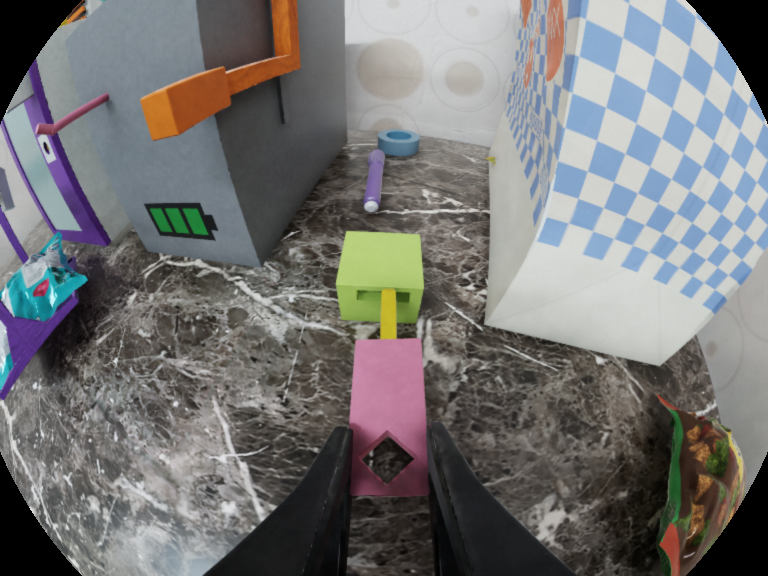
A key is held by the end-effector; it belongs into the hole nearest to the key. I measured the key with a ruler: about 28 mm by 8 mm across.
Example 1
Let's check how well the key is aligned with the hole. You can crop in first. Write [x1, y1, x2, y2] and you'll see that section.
[220, 170, 560, 510]
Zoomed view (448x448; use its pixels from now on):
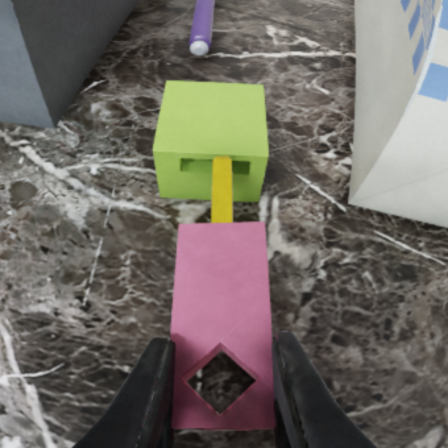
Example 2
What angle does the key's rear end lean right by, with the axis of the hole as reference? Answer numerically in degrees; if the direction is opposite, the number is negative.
1
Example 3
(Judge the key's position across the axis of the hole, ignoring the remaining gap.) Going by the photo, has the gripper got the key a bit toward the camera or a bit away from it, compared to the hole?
A bit toward the camera, 8.8 mm.
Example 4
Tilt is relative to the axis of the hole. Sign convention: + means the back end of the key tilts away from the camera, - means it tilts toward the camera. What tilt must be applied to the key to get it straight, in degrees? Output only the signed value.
+3
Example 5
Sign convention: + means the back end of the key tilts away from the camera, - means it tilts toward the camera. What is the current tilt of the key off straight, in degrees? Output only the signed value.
-3
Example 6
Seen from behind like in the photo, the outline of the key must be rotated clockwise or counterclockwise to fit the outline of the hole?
clockwise
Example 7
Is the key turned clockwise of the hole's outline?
No.
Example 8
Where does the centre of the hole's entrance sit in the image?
(215, 166)
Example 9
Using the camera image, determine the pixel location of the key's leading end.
(222, 159)
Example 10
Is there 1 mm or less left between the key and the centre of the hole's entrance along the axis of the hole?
No
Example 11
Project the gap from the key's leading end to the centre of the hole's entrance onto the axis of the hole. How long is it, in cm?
0.35 cm
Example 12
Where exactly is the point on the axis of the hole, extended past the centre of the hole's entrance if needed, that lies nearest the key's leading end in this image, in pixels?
(214, 173)
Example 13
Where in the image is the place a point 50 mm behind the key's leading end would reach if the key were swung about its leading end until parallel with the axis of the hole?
(217, 284)
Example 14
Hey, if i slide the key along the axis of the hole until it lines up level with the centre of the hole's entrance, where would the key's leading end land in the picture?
(222, 153)
